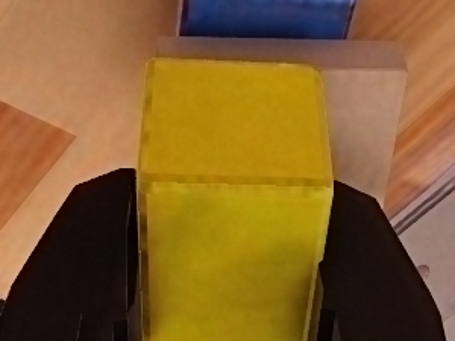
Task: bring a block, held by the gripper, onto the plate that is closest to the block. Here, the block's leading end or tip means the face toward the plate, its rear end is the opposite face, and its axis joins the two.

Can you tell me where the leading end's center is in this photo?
(227, 189)
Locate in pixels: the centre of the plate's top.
(276, 164)
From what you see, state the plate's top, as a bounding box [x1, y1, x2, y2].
[152, 65, 412, 245]
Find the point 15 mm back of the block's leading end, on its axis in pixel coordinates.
(227, 252)
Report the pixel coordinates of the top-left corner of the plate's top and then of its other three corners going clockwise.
(152, 65), (412, 70), (377, 245), (160, 244)
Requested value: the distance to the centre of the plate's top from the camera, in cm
17.8 cm
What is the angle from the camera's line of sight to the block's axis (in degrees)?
45
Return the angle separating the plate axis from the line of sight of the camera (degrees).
45
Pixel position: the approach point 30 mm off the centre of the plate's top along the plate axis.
(284, 294)
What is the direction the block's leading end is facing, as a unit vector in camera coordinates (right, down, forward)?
[-0.05, -0.70, 0.71]
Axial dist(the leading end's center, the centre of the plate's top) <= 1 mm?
no
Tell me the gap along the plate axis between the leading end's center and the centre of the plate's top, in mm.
5
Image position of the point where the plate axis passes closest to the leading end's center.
(277, 182)
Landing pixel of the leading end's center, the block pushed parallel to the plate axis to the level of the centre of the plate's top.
(227, 171)
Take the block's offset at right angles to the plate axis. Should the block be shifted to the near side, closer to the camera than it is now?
Yes
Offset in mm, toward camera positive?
-1 mm
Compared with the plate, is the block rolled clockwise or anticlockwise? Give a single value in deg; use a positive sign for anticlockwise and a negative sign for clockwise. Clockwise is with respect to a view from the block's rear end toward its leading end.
-1
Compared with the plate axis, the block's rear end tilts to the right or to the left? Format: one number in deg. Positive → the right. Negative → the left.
0
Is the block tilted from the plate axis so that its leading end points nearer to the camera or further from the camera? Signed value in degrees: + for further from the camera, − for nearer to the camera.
1
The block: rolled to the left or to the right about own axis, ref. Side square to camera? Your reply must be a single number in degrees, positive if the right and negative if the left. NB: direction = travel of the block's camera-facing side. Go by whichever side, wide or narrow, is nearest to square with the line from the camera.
2
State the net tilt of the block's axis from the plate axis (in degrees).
1
